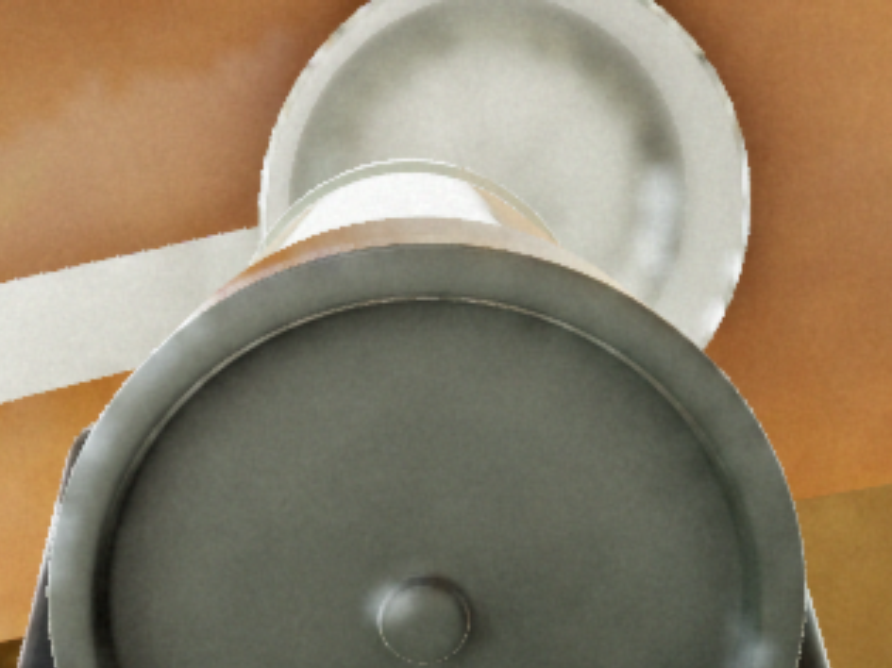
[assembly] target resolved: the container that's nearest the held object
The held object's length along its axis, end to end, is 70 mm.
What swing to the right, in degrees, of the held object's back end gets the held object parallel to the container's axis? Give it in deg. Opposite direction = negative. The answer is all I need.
+1

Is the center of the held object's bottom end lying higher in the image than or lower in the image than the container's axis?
lower

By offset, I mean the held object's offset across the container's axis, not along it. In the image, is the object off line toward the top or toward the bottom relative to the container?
Toward the bottom

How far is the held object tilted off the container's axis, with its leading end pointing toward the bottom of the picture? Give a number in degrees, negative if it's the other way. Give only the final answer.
0

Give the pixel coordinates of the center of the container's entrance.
(503, 226)

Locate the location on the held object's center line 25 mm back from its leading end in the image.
(411, 395)

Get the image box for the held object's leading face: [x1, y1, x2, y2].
[238, 160, 579, 499]

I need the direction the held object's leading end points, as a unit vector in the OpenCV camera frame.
[0.02, -0.34, 0.94]

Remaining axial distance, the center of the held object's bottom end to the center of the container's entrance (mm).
Unclear when looking along the axis: roughly 13 to 28 mm. A side view would help.

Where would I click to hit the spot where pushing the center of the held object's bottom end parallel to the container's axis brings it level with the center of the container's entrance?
(405, 306)

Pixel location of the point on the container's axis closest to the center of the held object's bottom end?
(524, 244)
